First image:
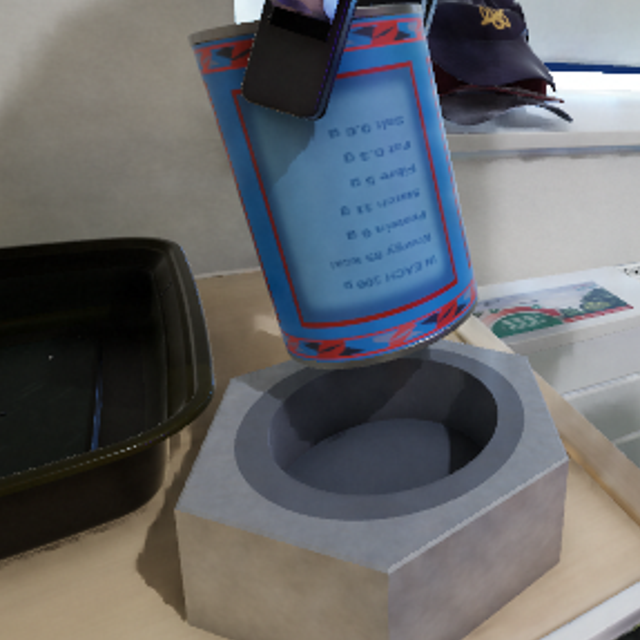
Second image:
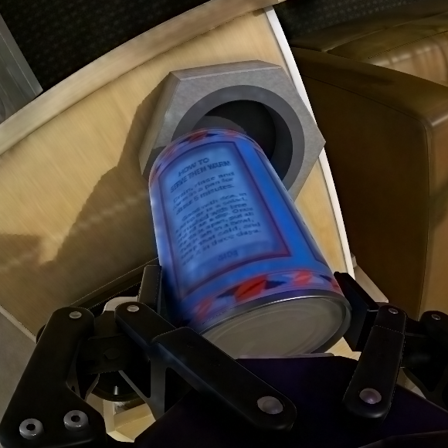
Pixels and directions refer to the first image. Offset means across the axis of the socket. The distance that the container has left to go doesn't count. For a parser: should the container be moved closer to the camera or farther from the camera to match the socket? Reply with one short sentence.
It should be moved closer to the camera.
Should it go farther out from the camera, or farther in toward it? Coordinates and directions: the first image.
Farther in toward the camera, 28.3 mm.
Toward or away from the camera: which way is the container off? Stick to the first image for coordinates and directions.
Away from the camera
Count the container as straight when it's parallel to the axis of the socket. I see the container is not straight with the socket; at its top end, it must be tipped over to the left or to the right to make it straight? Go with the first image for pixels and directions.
It must be tipped to the right.
